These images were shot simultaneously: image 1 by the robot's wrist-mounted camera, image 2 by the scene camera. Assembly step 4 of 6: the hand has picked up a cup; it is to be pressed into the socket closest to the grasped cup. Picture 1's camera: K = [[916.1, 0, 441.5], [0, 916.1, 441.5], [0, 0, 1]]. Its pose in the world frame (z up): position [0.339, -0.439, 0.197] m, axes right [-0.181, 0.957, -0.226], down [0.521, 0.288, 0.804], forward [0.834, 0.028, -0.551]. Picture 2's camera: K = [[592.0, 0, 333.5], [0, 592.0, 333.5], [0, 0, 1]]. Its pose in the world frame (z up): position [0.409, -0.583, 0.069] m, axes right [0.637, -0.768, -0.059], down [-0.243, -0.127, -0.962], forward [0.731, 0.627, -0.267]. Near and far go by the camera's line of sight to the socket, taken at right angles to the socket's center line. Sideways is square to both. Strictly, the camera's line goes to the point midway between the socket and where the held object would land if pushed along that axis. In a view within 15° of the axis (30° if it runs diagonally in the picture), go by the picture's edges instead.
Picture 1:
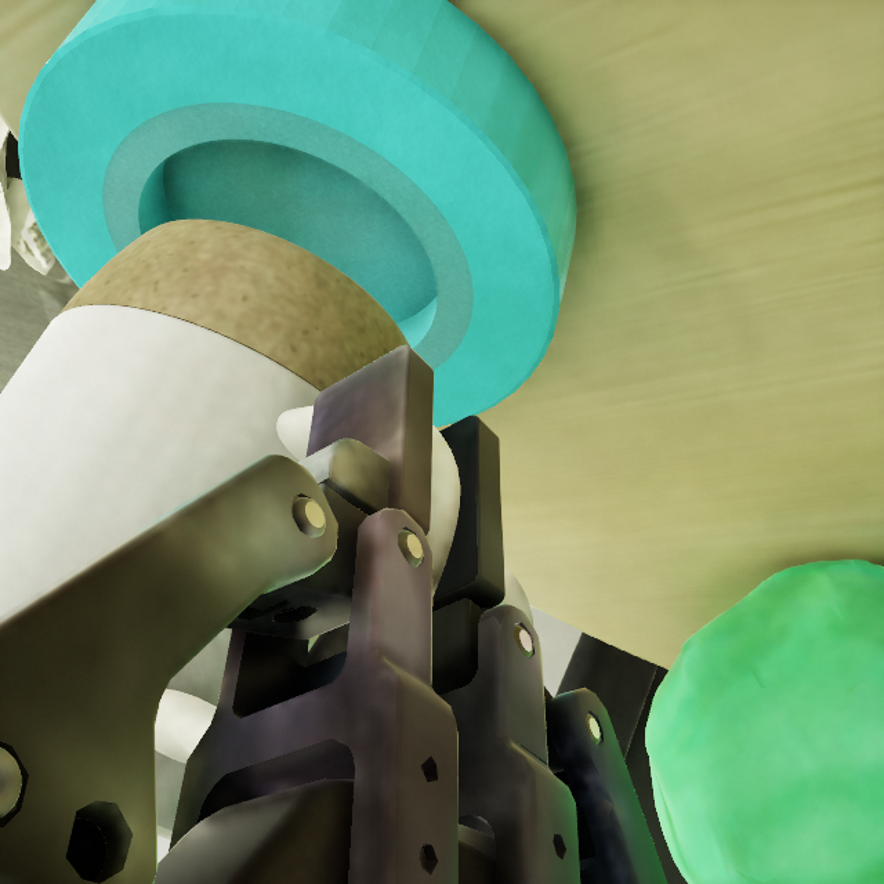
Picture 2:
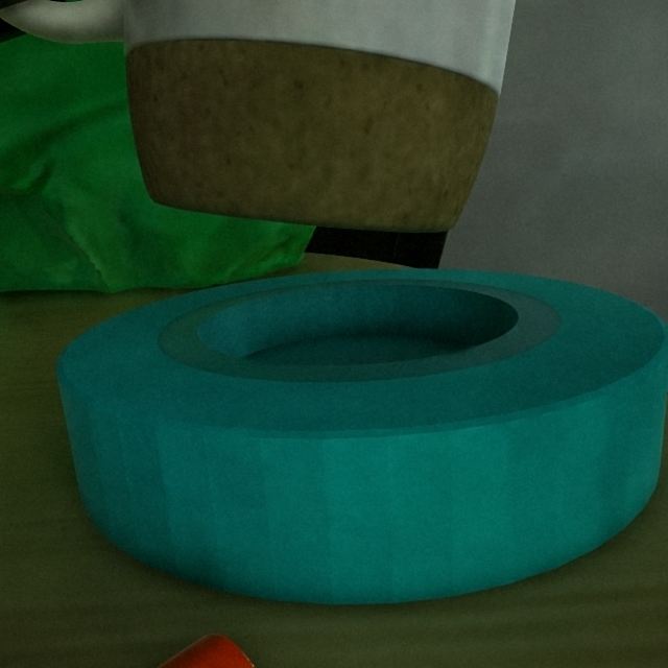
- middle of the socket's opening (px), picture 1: [287, 269]
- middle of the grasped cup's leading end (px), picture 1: [279, 325]
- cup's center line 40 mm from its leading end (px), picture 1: [205, 460]
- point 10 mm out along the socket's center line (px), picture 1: [275, 296]
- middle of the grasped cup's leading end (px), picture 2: [304, 216]
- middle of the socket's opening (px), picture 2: [355, 315]
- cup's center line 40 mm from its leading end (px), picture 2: [318, 44]
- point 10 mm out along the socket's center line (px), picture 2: [353, 278]
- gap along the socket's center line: 27 mm
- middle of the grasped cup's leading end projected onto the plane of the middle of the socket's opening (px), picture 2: [311, 321]
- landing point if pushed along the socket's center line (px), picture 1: [312, 249]
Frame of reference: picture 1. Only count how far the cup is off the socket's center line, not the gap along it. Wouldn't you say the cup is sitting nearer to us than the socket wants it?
Yes
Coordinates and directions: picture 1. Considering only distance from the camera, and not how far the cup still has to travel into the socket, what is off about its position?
It is too close to the camera
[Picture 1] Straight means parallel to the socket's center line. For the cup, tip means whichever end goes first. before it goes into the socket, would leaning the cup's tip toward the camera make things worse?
yes
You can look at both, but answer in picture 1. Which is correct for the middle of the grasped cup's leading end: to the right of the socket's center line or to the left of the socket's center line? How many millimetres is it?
right, 4 mm
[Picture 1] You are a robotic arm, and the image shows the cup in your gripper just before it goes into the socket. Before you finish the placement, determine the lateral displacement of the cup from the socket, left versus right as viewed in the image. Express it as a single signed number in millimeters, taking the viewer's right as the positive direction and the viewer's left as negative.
+4 mm
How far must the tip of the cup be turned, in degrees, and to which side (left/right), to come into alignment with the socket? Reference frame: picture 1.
4 degrees, left
